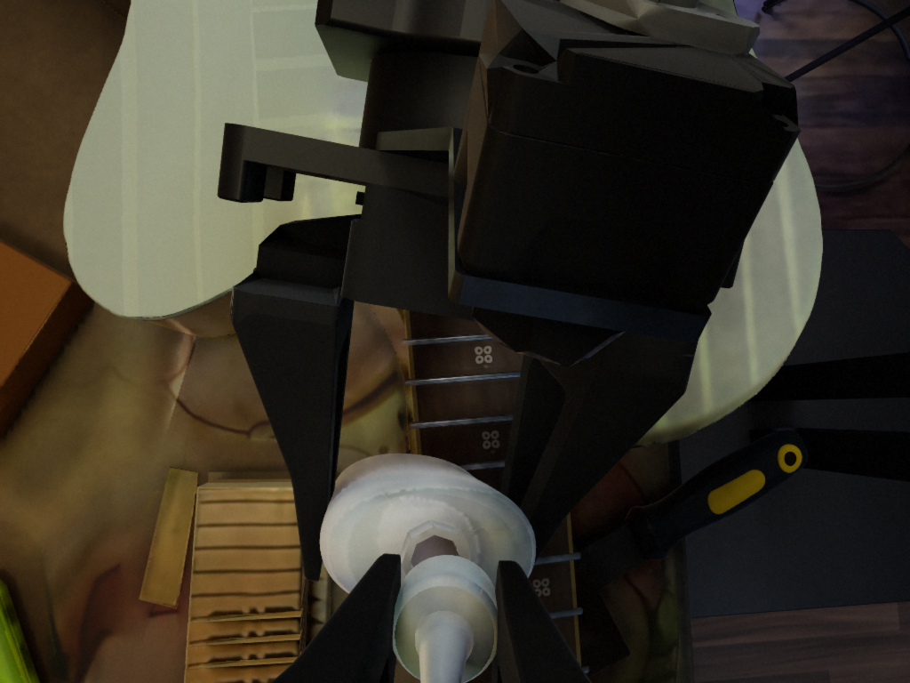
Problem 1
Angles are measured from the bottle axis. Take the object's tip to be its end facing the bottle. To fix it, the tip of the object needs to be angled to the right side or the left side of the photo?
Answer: It needs to be angled to the left side.
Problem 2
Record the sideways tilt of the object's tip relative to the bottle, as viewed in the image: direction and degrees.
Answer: Right, 9°
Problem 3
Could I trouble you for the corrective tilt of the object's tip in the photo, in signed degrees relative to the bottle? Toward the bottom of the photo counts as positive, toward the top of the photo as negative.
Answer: +5°
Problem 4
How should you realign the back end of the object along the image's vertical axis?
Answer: Tilt it up
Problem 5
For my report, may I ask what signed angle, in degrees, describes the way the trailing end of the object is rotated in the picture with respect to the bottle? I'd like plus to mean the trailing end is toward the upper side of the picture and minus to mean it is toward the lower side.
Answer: -5°
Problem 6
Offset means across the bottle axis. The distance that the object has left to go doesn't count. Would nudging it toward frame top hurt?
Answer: No
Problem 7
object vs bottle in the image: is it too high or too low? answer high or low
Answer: low
